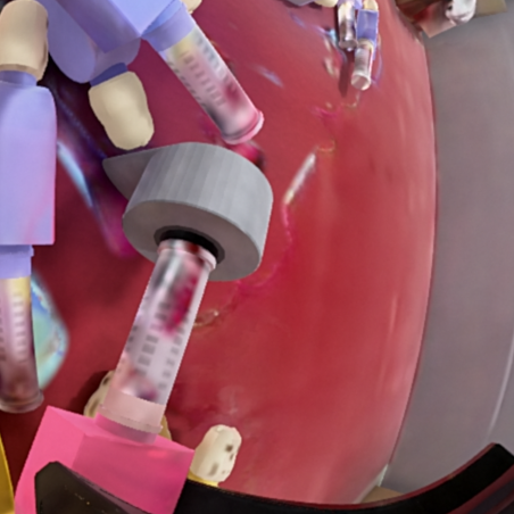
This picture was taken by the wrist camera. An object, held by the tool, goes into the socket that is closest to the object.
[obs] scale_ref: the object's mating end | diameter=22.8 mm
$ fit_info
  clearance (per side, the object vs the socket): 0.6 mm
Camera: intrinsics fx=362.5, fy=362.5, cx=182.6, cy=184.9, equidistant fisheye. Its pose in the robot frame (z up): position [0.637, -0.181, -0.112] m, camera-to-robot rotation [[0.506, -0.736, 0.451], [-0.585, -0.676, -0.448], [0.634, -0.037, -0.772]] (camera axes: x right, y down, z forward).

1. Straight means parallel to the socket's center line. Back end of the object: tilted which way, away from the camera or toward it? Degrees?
Away from the camera, 7°

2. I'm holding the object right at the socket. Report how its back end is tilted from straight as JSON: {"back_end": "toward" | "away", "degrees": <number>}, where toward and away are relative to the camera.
{"back_end": "away", "degrees": 7}

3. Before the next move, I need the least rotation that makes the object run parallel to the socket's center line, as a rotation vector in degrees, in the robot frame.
[-1, 5, -4]

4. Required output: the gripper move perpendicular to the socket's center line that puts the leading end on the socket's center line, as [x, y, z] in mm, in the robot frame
[0.0, 0.4, 0.0]

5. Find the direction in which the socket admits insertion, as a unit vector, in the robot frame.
[0.97, 0.06, -0.25]

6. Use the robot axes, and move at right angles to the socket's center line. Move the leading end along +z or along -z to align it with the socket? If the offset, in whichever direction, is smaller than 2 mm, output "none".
none

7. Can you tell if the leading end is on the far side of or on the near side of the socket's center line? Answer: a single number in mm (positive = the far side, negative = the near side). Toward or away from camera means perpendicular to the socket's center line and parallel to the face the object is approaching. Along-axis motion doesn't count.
0.3

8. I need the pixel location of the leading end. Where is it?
(188,252)

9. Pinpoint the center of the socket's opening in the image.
(188,247)

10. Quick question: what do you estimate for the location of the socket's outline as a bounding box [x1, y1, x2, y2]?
[160, 229, 218, 263]

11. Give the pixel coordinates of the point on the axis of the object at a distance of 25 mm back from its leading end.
(167,311)

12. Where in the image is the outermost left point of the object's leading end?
(159,242)

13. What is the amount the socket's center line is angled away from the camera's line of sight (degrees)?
62

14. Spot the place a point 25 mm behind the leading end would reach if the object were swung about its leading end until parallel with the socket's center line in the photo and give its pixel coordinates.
(168,309)

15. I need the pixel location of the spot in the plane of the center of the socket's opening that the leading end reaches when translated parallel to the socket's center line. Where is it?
(189,247)

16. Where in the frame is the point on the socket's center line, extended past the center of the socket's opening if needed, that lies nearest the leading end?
(187,251)
